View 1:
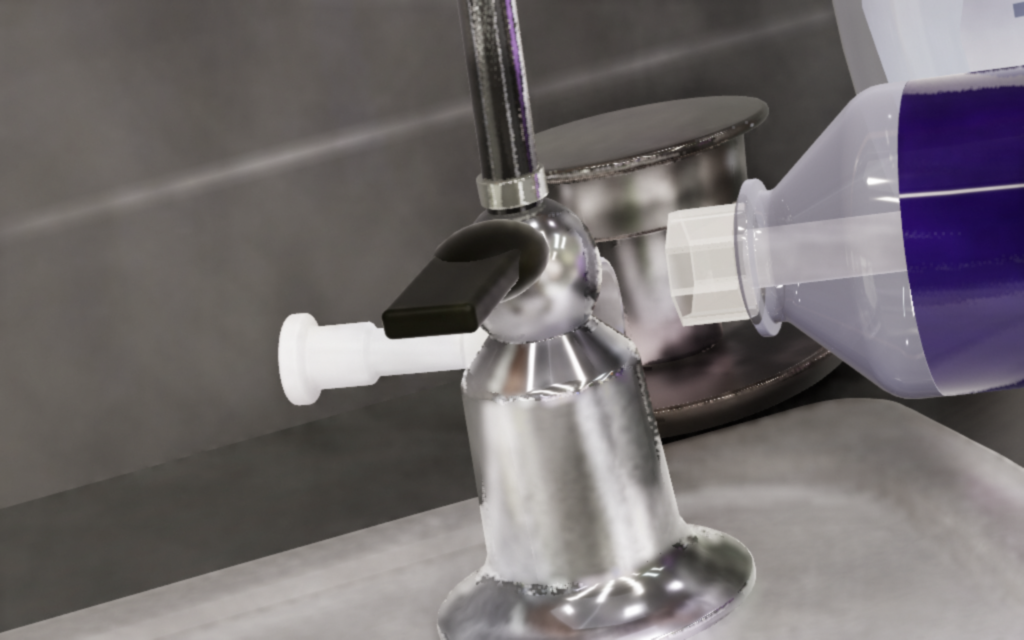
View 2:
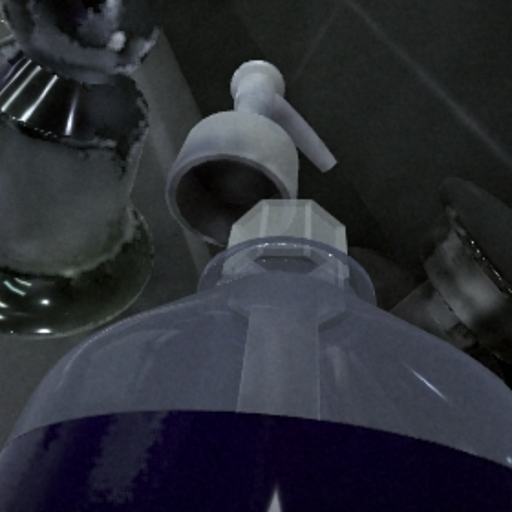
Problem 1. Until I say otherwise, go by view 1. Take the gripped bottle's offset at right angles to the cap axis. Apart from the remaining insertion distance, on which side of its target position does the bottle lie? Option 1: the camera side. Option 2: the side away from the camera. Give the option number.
2

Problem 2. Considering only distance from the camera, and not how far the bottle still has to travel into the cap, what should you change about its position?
Move it closer to the camera

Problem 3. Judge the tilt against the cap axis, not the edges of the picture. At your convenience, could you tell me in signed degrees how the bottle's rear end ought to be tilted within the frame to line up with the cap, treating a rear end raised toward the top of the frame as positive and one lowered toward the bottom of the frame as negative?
-3°

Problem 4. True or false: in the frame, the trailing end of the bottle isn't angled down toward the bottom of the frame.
True

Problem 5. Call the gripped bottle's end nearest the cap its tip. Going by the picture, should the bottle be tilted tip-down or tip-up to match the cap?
tip-up

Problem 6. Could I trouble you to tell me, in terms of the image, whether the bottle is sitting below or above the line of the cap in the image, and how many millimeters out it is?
Above, 10 mm

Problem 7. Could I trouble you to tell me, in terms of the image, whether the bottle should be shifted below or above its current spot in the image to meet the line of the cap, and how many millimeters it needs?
Below, 10 mm
